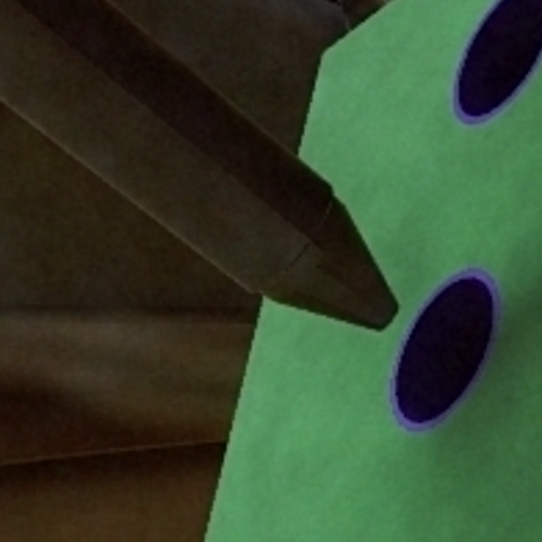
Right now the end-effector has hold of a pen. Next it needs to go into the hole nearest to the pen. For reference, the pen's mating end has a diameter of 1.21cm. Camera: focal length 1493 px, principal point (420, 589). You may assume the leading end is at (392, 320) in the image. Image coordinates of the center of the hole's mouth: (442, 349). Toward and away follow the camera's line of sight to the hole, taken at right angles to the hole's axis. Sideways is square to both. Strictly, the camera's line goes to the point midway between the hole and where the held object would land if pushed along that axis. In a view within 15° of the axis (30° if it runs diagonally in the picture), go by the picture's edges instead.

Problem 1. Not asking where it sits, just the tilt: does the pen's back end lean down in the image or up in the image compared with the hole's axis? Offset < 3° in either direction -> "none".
up
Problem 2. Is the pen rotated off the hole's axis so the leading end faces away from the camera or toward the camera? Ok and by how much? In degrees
toward, 8°
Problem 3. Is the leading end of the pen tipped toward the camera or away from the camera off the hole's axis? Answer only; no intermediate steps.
toward
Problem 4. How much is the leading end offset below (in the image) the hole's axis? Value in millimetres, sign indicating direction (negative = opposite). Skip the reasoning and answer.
-0.3
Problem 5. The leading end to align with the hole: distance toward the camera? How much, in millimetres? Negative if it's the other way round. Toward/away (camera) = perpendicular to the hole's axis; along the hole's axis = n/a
-0.3
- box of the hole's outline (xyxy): [395, 277, 493, 423]
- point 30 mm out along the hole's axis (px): (171, 212)
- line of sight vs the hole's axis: 61°
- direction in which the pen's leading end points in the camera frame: [0.74, 0.52, 0.43]
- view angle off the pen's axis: 72°
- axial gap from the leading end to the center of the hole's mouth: 6.5 mm
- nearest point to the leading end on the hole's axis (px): (389, 322)
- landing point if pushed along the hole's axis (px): (445, 348)
